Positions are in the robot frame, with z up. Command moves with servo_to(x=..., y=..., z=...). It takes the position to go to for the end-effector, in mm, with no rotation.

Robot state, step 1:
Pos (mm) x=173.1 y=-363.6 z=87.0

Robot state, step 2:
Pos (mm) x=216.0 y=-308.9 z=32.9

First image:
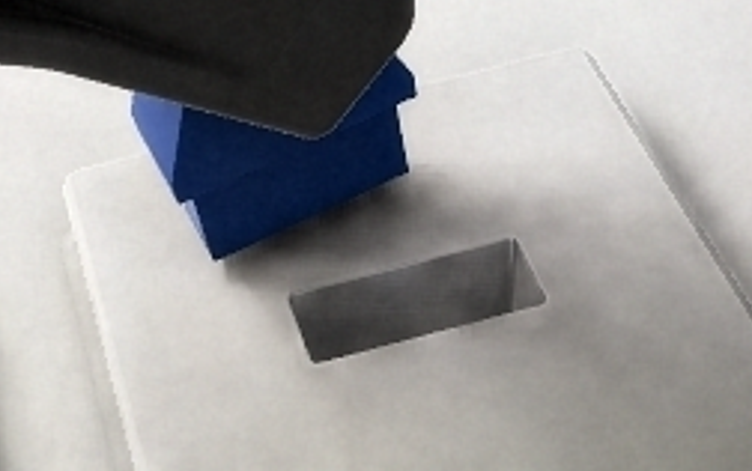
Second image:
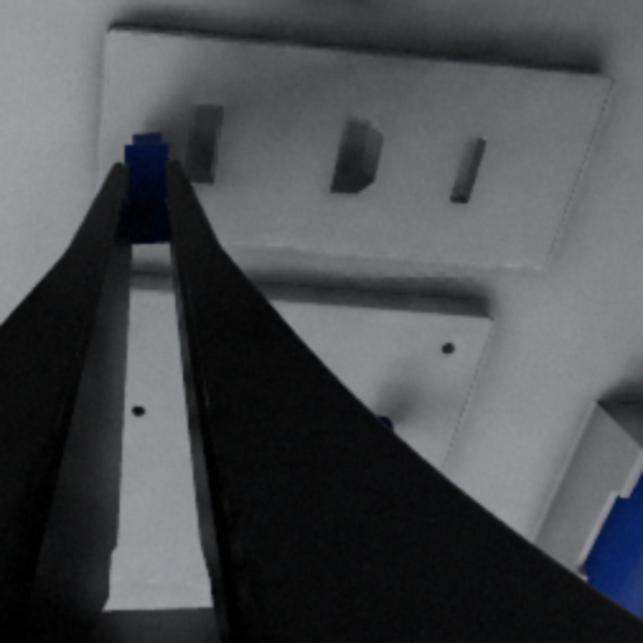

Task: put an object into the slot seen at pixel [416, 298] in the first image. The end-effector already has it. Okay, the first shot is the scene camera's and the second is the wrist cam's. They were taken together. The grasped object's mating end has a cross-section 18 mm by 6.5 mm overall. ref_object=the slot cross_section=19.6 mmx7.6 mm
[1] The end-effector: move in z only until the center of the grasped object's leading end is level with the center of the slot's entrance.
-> servo_to(x=216.0, y=-308.9, z=30.4)

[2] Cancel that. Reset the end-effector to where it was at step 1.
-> servo_to(x=173.1, y=-363.6, z=87.0)
